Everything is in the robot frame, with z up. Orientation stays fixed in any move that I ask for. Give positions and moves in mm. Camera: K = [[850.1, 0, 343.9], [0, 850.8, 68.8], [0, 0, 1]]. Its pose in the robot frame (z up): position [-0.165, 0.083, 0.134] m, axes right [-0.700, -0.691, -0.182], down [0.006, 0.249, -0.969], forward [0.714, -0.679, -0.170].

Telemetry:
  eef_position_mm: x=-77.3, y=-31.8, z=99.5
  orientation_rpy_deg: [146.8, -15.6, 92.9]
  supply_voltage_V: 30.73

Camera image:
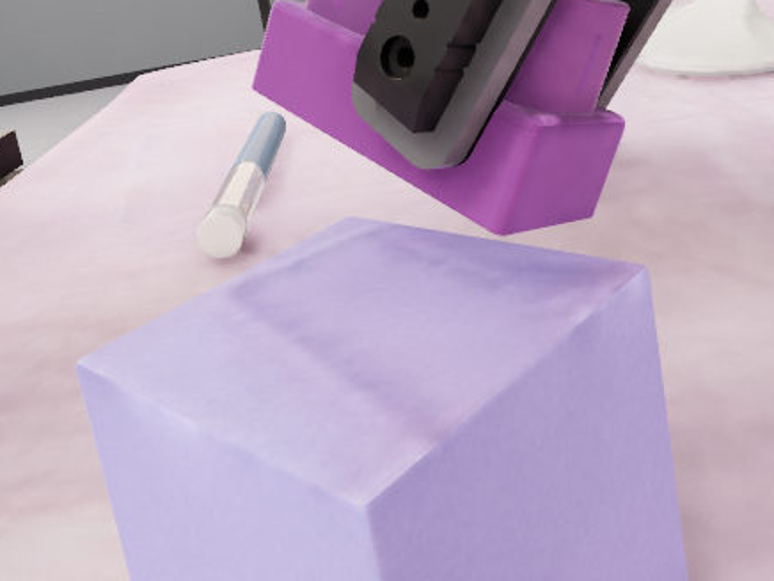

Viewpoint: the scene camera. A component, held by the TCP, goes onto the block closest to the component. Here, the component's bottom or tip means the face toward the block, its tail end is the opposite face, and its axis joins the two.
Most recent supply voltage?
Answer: 30.73 V
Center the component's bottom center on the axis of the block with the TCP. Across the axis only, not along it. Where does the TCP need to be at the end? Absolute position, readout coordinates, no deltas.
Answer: x=-82.0, y=-6.8, z=99.5
